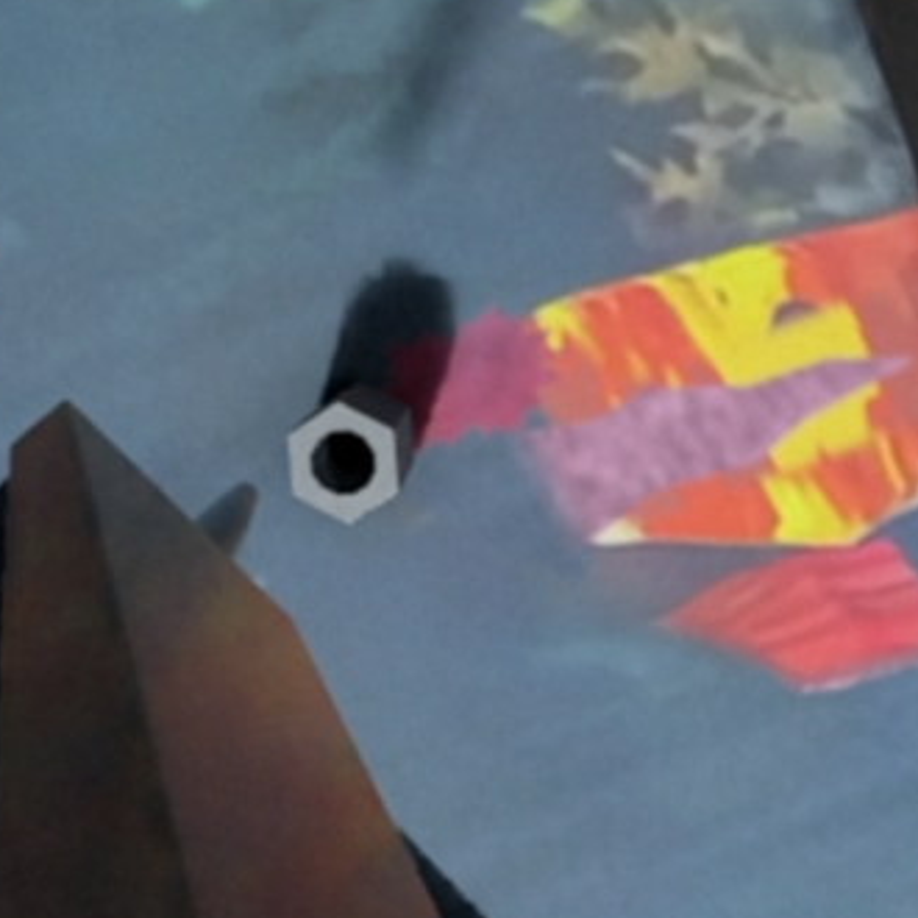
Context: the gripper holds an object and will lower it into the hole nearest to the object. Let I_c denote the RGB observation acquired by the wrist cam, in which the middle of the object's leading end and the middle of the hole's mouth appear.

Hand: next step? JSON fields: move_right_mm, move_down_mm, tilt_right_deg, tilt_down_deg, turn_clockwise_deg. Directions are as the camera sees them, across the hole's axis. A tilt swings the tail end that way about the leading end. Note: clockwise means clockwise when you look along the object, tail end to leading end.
{"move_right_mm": 8.4, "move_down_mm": 0.0, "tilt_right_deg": -7, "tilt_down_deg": 4, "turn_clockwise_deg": 0}
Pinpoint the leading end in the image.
(244, 496)
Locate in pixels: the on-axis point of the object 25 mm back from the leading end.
(215, 535)
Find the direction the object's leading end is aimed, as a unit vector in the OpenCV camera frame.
[0.09, 0.01, 1.00]
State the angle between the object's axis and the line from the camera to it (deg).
11 deg
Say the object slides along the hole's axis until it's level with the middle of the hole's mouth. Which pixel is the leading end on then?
(282, 460)
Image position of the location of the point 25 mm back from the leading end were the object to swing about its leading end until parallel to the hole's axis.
(188, 550)
